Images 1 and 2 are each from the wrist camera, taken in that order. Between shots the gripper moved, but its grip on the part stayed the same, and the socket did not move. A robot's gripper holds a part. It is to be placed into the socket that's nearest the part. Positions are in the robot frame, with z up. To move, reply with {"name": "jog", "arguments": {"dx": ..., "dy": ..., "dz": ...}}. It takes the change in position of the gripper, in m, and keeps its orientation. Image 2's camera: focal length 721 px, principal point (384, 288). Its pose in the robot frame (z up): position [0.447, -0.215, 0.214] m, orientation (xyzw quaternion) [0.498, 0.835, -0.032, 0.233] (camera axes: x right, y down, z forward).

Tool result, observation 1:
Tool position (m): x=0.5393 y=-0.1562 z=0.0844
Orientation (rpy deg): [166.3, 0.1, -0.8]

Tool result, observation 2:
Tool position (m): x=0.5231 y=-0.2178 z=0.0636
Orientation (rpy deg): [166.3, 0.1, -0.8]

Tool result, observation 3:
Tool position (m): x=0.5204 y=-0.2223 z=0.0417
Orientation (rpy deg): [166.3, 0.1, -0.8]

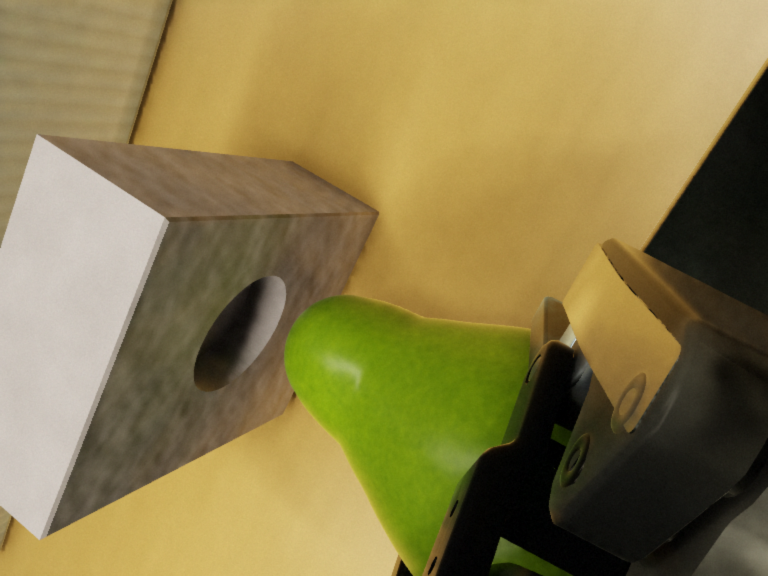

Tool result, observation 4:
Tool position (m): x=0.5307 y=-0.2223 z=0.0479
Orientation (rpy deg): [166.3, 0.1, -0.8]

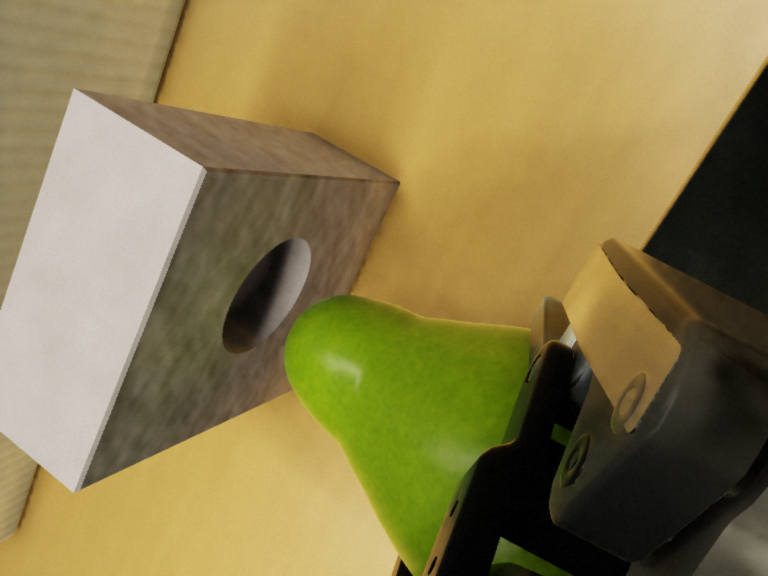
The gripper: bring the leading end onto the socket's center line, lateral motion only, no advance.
{"name": "jog", "arguments": {"dx": -0.0005, "dy": 0.0000, "dz": -0.0024}}
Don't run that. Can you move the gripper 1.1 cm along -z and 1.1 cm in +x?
{"name": "jog", "arguments": {"dx": 0.0110, "dy": 0.0000, "dz": -0.0110}}
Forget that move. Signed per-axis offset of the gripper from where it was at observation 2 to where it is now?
x=0.0076 y=-0.0045 z=-0.0157
